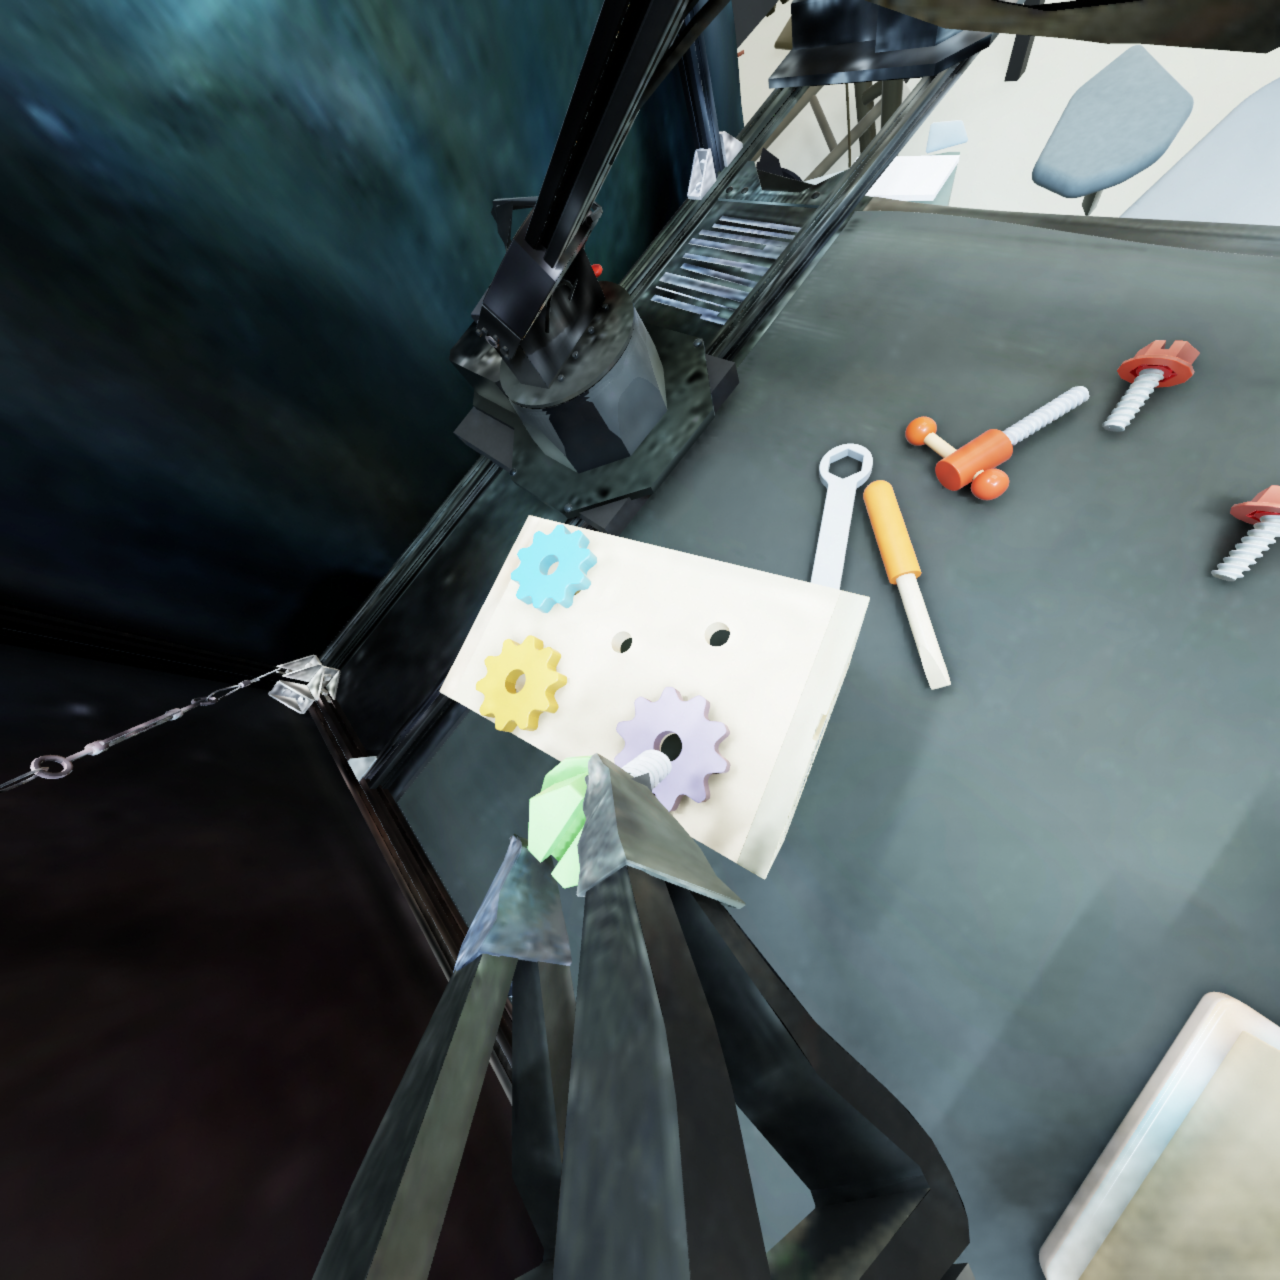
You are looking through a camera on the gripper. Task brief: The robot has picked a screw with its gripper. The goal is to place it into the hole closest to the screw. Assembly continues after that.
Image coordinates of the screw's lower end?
(658, 762)
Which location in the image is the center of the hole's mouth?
(667, 746)
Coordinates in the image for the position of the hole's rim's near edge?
(681, 748)
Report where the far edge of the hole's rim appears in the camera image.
(653, 743)
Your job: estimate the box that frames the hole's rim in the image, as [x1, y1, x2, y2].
[653, 730, 681, 761]
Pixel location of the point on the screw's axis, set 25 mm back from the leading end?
(628, 787)
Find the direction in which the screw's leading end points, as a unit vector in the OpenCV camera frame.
[0.42, -0.06, 0.91]
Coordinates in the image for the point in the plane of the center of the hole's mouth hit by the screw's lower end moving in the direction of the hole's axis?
(680, 766)
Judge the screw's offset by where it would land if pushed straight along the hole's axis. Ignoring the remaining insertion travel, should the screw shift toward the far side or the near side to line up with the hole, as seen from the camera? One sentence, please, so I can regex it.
It should shift toward the far side.
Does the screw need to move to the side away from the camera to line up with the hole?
Yes
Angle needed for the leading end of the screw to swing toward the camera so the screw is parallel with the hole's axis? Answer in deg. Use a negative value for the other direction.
0
